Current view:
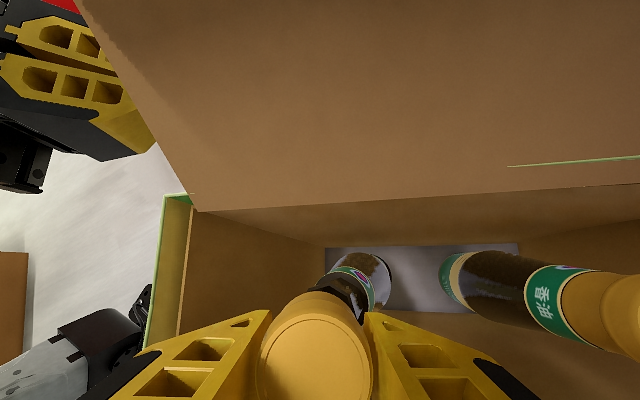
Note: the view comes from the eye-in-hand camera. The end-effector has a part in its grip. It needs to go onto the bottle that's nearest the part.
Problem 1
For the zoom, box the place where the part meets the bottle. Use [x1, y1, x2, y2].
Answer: [210, 200, 410, 400]
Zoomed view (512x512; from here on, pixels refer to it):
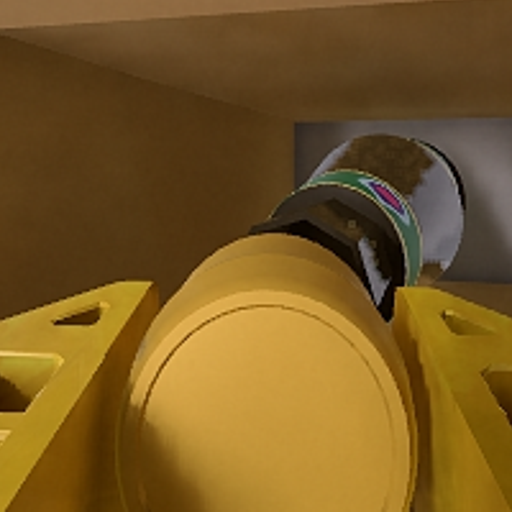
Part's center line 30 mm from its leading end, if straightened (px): [199, 428]
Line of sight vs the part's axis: 15.2°
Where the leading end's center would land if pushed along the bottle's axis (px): [296, 323]
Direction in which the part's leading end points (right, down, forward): [0.01, 0.25, 0.97]
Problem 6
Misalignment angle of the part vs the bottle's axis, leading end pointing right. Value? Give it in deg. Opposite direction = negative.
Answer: -14.3
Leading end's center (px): [273, 347]
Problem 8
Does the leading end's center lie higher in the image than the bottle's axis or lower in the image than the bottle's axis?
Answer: Lower
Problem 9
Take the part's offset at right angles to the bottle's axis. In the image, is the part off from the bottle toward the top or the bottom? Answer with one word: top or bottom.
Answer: bottom
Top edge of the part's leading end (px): [274, 232]
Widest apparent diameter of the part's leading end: 240 px
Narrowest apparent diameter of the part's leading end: 215 px
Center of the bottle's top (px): [297, 293]
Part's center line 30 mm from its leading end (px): [266, 430]
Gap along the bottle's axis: 14.7 mm
